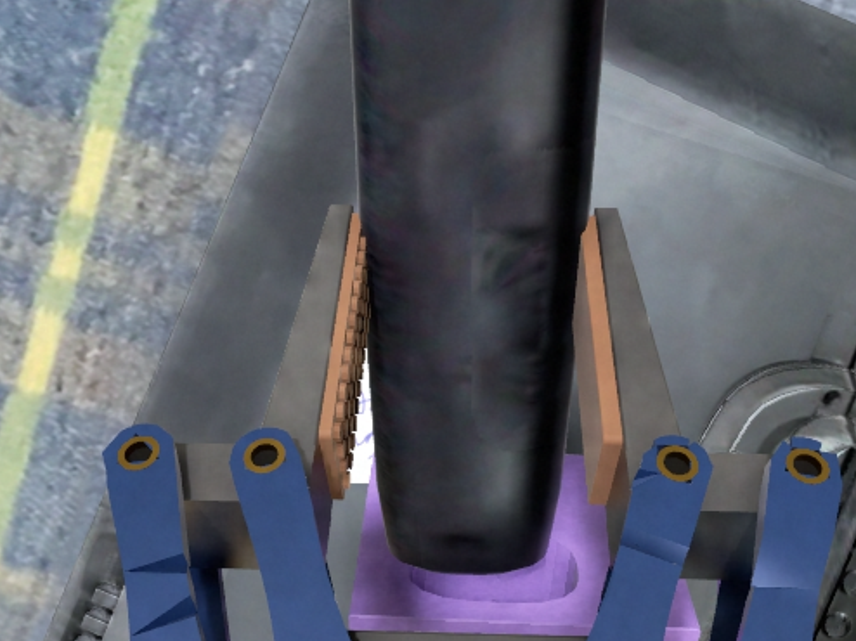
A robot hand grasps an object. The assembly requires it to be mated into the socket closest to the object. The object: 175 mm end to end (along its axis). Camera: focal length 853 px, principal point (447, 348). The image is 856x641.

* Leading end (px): (467, 548)
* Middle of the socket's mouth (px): (492, 565)
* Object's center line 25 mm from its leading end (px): (468, 480)
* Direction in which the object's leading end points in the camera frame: [0.00, 0.81, 0.58]
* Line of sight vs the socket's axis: 45°
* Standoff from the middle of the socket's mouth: 7.4 mm
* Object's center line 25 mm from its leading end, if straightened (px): (472, 475)
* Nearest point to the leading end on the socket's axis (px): (494, 545)
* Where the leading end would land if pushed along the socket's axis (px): (466, 569)

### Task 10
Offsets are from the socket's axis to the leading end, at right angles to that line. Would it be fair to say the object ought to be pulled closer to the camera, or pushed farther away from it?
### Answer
pushed

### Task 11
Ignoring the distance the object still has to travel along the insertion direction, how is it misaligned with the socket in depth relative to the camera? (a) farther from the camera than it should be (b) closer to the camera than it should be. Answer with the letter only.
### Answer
b

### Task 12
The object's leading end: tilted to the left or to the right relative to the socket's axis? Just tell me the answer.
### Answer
Right

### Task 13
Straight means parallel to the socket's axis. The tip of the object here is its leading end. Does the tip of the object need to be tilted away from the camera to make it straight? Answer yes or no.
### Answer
no

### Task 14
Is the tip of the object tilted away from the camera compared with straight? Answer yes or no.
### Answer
yes

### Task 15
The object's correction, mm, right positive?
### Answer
7.0 mm

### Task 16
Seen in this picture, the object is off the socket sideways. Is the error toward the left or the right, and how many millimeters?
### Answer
Toward the left, 7.0 mm
